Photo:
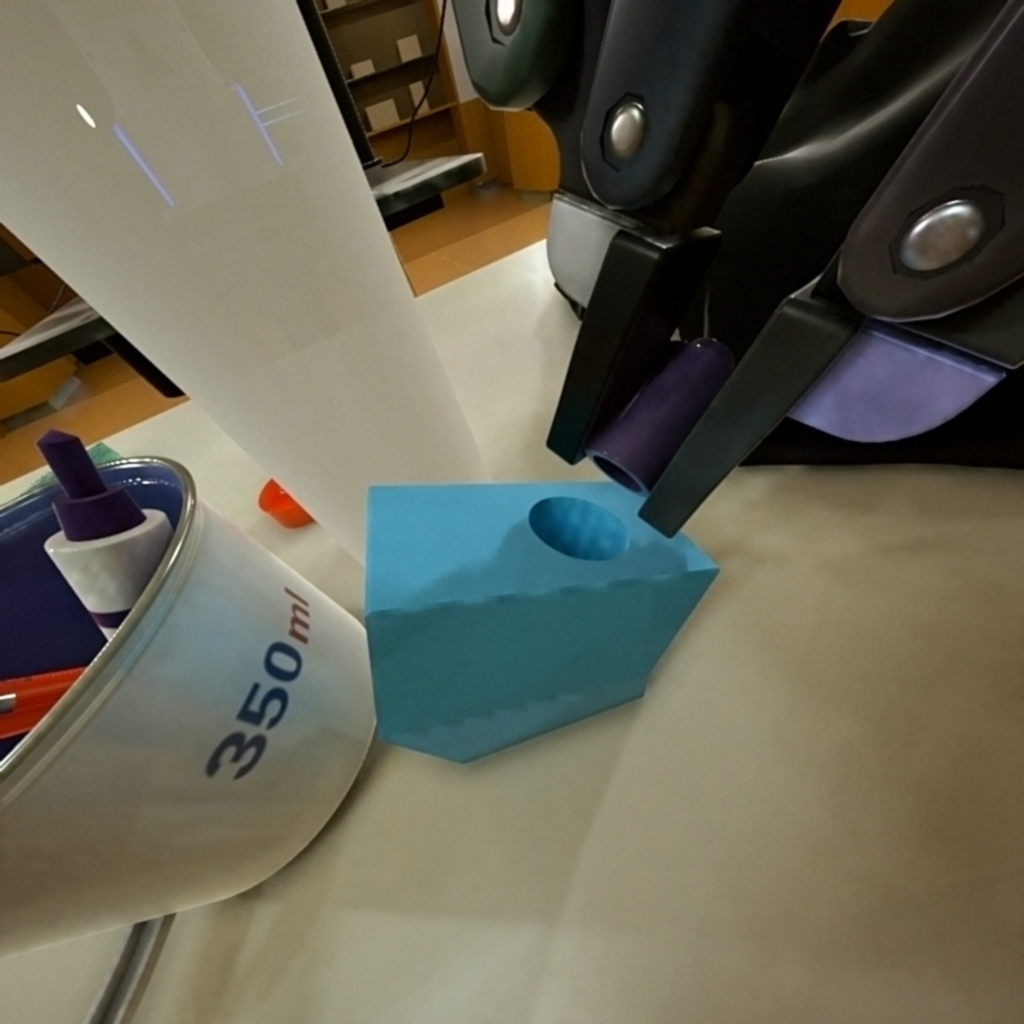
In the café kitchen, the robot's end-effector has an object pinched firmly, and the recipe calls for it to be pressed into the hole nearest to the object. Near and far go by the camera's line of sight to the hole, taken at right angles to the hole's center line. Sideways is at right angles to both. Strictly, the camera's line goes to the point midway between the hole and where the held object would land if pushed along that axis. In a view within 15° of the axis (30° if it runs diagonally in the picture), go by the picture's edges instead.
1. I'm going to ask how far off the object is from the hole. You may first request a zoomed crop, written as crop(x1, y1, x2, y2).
crop(360, 320, 730, 690)
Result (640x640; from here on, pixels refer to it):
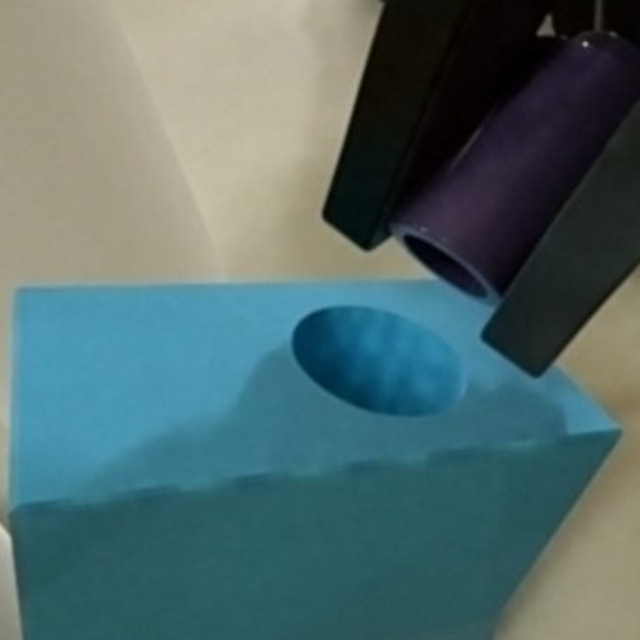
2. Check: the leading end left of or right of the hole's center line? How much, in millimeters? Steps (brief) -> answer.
Leading end at x=444, y=266, hole at x=378, y=354
Gap along the axis ≈ 13.2 mm
Pushed straight in, it lands at x=408, y=360
Its miss has a component of 30.4 px right
Scale that way ≈ 8.4 px/mm
Offset = 30.4 / 8.4 = 3.6 mm
Answer: right, 3.6 mm
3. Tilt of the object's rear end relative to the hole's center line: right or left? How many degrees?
right, 19°
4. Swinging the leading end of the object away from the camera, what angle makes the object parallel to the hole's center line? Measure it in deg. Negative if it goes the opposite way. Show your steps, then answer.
If it were straight, the object would be seen about 65° from end-on
It's seen about 102° from end-on
Its rear end leans 102 - 65 = 37° away from the camera, so its leading end points towards the camera
Answer: 37
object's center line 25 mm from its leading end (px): x=590, y=84
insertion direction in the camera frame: [-0.16, 0.81, 0.57]
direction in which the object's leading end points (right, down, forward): [-0.62, 0.78, 0.04]
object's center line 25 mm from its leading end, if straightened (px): x=538, y=16
